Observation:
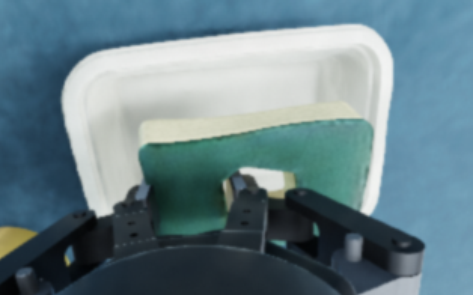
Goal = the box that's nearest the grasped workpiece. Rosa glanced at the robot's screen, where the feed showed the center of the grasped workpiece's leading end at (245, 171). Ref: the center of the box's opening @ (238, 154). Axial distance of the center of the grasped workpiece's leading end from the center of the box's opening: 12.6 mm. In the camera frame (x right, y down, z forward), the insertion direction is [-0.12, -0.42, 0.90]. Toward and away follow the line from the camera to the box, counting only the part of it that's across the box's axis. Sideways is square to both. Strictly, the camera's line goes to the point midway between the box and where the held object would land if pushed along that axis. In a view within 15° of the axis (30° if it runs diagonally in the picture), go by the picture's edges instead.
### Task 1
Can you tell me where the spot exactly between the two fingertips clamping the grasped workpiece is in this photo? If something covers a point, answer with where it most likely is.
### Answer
(193, 192)
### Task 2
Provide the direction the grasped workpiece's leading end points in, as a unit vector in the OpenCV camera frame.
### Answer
[-0.08, -0.54, 0.84]
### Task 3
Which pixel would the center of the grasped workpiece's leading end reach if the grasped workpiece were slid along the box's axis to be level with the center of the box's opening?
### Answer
(241, 163)
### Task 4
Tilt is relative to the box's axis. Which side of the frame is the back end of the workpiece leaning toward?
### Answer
Left
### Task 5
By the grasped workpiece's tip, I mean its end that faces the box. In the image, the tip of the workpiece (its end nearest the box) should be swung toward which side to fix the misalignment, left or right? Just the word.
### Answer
left
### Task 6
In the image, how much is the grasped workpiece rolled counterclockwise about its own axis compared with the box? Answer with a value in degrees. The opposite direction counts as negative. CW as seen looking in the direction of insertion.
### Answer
0
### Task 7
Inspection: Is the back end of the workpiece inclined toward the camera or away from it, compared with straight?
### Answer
The back end is inclined 6° away from the camera.
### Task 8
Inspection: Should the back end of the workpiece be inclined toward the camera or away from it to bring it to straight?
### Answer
The back end should be inclined 6° toward the camera.
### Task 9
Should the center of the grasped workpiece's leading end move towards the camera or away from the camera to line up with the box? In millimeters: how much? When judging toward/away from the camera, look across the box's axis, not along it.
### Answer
towards, 6.2 mm
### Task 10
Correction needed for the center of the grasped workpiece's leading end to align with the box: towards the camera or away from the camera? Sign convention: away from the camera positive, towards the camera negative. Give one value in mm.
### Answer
-6.2
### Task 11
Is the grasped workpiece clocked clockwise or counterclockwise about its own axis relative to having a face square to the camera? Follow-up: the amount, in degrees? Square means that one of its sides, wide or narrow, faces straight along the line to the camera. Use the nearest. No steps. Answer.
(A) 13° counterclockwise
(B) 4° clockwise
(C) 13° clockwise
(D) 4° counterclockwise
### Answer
C
